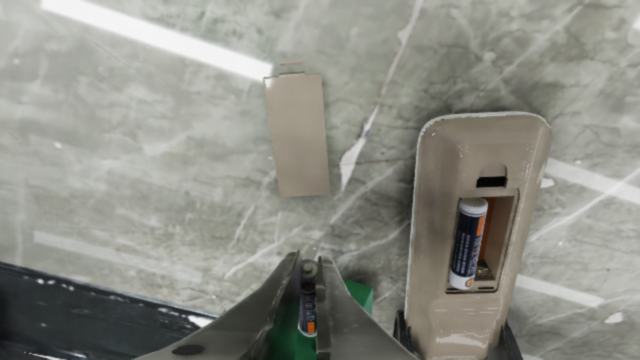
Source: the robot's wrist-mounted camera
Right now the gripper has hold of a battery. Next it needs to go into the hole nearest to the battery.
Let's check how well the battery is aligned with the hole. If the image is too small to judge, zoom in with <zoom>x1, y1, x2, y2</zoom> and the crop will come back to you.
<zoom>250, 230, 380, 360</zoom>
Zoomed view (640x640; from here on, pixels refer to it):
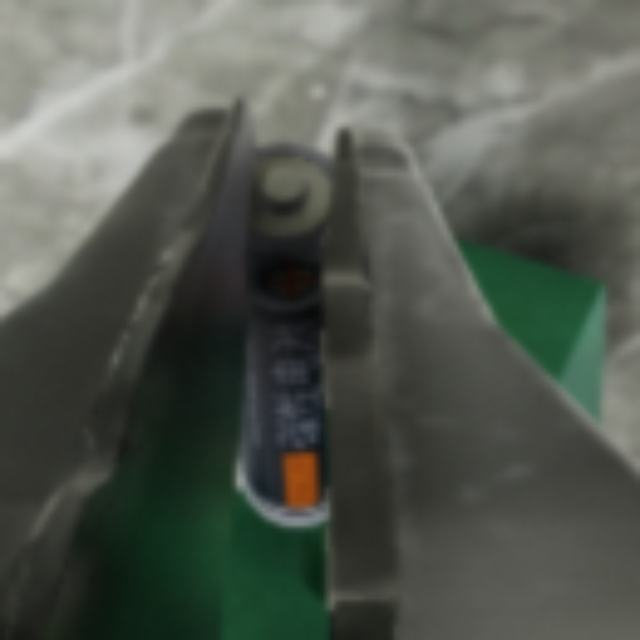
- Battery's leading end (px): (298, 475)
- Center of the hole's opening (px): (360, 555)
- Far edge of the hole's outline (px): (355, 503)
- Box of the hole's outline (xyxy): [298, 503, 423, 611]
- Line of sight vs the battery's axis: 27°
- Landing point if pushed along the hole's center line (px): (300, 490)
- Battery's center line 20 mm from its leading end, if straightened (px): (285, 313)
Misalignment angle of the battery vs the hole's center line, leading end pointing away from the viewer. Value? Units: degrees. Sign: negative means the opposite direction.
+12
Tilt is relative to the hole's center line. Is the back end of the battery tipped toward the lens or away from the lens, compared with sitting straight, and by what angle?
Toward the lens, 12°
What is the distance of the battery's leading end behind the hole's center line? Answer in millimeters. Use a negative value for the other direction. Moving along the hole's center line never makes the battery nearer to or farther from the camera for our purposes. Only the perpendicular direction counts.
+7
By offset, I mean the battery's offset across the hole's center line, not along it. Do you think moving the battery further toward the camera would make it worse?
No
